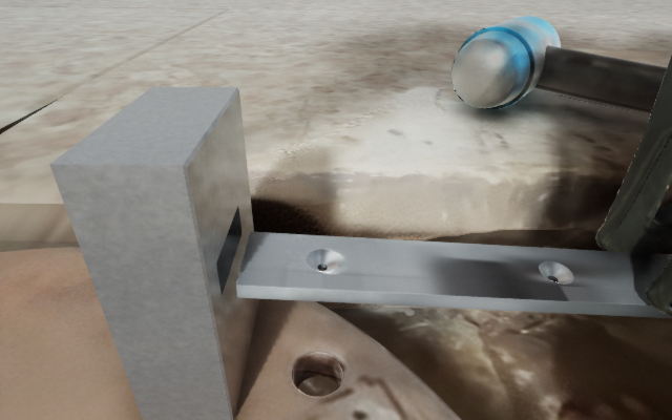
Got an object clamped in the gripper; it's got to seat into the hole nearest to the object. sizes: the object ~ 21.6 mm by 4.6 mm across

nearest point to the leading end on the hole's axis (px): [242, 246]
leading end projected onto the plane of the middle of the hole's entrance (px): [232, 262]
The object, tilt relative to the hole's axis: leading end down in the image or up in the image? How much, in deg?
3 deg up
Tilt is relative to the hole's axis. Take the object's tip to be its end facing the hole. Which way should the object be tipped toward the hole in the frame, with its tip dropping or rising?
dropping
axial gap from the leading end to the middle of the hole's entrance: 3 mm
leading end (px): [243, 262]
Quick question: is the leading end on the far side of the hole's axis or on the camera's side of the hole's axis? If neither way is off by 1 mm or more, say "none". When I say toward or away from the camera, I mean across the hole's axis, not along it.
far side
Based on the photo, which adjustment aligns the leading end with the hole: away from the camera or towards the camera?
towards
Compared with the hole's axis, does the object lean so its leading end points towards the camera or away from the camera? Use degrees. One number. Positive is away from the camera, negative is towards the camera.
-2
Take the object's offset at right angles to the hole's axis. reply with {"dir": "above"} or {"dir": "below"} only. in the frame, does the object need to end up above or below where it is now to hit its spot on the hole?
{"dir": "above"}
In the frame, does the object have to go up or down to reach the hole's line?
It has to go up in the frame.
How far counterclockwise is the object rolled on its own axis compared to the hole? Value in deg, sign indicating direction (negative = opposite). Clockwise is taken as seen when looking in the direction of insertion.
4
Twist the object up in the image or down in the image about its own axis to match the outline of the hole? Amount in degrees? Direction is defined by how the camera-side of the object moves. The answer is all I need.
4 deg up
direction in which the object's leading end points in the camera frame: [-1.00, -0.06, -0.04]
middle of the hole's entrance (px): [230, 246]
